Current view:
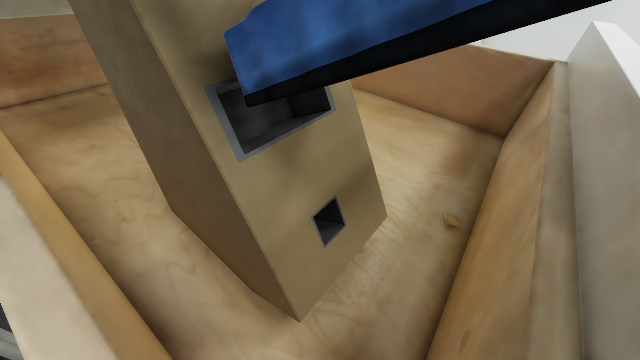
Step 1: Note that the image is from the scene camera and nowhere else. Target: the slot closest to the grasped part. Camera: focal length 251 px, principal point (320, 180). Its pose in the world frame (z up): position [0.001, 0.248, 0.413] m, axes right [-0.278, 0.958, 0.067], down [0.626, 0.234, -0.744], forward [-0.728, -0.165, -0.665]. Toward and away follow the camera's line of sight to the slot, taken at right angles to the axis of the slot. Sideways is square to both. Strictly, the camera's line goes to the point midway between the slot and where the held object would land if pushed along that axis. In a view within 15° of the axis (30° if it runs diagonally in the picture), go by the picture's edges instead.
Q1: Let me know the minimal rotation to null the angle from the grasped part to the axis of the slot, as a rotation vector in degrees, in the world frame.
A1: [1, 0, -1]

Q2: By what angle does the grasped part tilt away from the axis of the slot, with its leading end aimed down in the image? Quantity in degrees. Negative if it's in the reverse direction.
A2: -1

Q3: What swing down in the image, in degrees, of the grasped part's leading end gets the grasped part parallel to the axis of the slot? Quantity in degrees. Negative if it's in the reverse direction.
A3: 1

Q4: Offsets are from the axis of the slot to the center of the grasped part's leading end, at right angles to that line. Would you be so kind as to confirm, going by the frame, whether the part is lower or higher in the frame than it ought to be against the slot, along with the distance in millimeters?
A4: Higher, 12.1 mm

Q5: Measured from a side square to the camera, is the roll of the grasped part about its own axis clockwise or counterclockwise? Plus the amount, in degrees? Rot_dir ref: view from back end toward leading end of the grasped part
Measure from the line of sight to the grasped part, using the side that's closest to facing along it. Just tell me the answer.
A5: clockwise, 10 deg
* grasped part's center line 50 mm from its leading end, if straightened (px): (412, 5)
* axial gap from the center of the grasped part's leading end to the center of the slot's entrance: 0.0103 m
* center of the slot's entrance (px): (283, 101)
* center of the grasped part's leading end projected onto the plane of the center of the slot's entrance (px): (272, 72)
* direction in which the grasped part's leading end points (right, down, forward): [-0.72, -0.04, 0.70]
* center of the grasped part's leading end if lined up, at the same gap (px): (299, 96)

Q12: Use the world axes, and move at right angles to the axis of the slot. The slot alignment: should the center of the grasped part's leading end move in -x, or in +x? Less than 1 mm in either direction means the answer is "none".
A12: +x

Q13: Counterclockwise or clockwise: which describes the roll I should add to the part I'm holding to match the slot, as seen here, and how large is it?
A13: Counterclockwise, 5°.

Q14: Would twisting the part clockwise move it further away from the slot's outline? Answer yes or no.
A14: Yes

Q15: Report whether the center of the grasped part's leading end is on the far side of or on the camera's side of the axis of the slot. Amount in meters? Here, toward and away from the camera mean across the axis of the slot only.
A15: camera's side, 0.0001 m

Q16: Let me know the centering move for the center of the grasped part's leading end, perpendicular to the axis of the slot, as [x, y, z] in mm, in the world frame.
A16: [2.0, 5.7, -10.5]
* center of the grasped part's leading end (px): (287, 65)

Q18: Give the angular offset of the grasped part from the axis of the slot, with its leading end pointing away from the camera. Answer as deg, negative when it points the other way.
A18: -1
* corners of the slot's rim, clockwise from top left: (213, 88), (315, 58), (331, 109), (244, 154)
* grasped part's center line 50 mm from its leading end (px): (413, 9)
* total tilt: 1 deg
